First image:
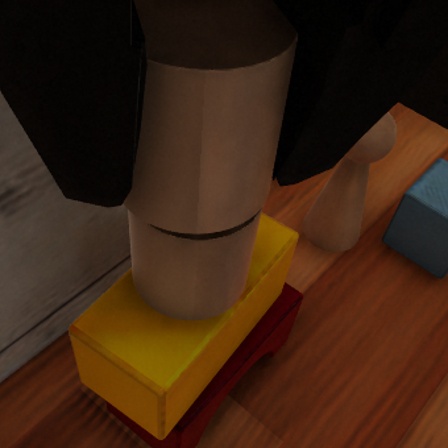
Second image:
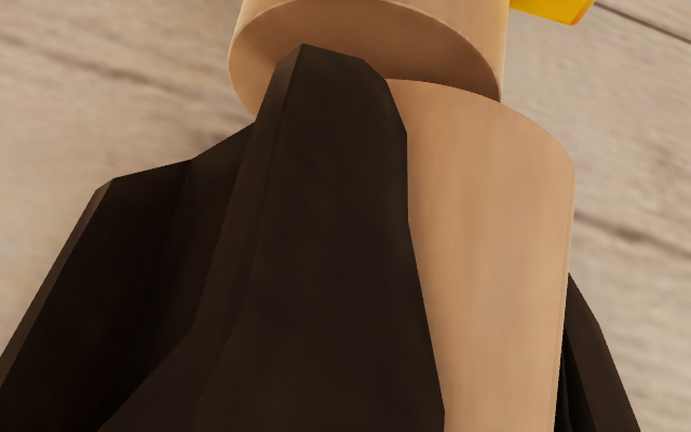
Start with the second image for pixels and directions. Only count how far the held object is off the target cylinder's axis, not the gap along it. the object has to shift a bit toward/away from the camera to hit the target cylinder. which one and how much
away, 2.2 mm

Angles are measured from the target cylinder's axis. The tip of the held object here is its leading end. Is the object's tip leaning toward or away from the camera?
It's leaning toward the camera.

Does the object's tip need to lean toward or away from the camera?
It needs to lean away from the camera.

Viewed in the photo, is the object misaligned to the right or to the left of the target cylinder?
Right

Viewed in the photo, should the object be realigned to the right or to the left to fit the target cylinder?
Left

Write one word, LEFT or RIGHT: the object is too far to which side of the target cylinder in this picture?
RIGHT

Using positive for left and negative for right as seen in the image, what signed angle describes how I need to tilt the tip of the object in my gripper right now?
2°
